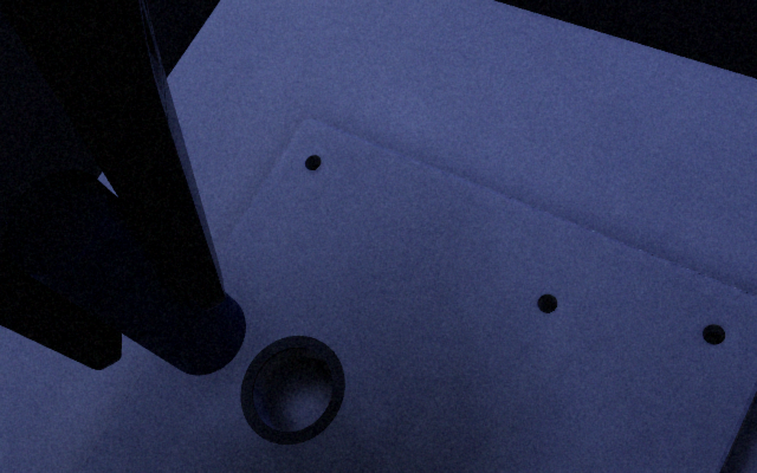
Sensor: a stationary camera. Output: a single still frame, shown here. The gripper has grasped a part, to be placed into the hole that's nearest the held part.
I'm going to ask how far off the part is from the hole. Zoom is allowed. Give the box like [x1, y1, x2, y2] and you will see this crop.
[10, 13, 470, 473]
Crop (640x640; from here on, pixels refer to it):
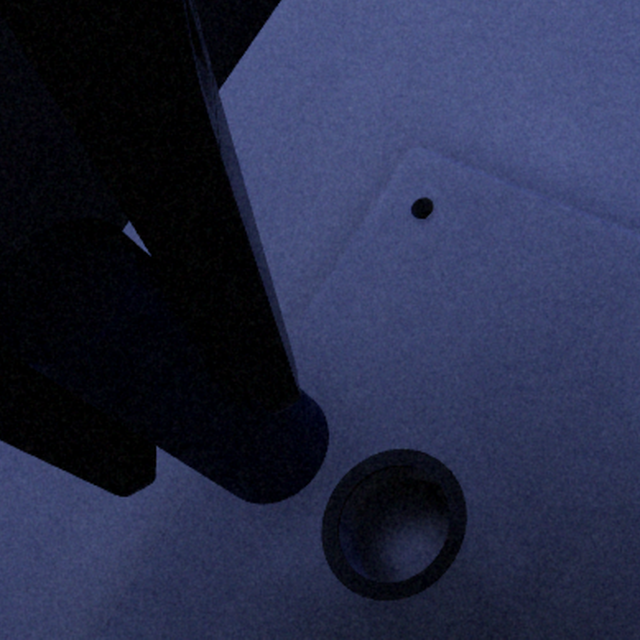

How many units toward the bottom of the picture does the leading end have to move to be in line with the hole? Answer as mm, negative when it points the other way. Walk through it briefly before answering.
Leading end at x=274, y=446, hole at x=393, y=522
Gap along the axis ≈ 19.8 mm
Pushed straight in, it lands at x=332, y=487
Its miss has a component of 40.7 px toward the top of the picture
Scale that way ≈ 6.72 px/mm
Offset = 40.7 / 6.72 = 6.1 mm
Answer: 6.1

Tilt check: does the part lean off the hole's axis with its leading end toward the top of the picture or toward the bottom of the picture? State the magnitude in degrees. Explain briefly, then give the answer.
Leading end at x=274, y=446
30 mm back along its center line: x=159, y=360
If it were straight, that would be at x=157, y=365
The difference has a component of 4.9 px toward the top of the picture
At about 8.33 px/mm, that's 4.9 / 8.33 = 0.6 mm
Its rear end leans asin(0.6 / 30) = 1° that way, so its leading end points toward the bottom of the picture
Answer: 1 degree down
